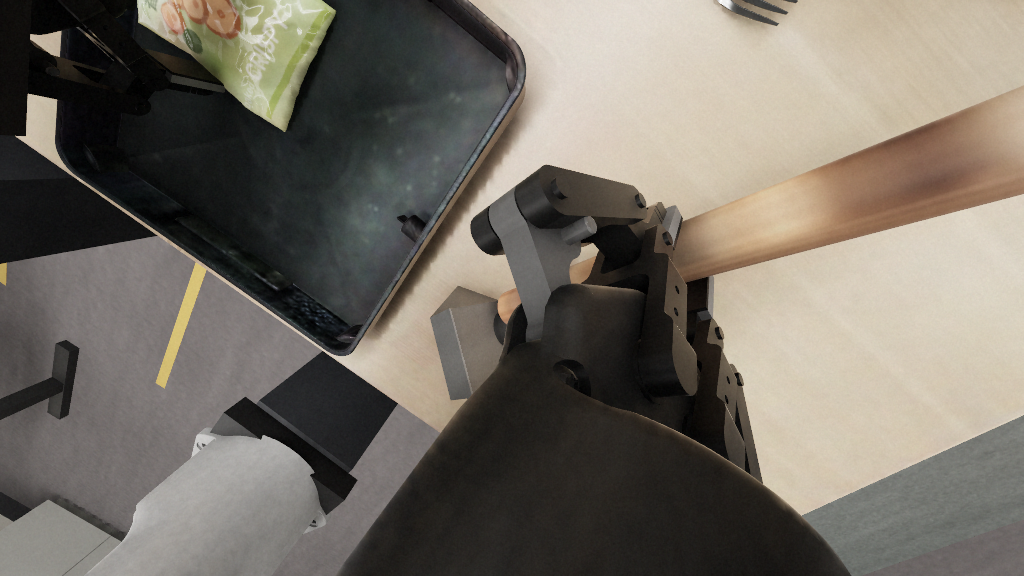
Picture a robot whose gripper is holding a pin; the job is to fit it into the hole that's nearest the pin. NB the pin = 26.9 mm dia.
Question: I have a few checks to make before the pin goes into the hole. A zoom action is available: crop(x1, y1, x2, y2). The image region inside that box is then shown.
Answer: crop(450, 250, 560, 360)
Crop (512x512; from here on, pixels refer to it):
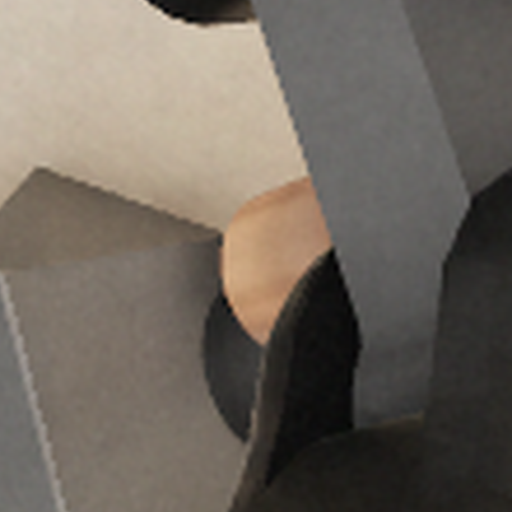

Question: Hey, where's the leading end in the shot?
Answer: (281, 276)

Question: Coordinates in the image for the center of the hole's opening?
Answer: (276, 365)

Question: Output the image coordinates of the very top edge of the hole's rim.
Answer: (244, 274)

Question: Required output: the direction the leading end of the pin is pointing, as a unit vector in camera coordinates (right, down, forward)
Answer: [-0.64, 0.26, 0.72]

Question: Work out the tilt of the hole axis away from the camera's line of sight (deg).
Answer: 44.6°

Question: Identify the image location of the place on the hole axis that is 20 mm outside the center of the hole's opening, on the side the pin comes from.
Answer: (364, 336)

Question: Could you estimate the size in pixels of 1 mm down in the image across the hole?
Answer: 6.3

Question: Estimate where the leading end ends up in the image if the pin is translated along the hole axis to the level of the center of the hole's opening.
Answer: (258, 285)

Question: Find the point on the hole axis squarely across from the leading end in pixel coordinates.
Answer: (300, 357)
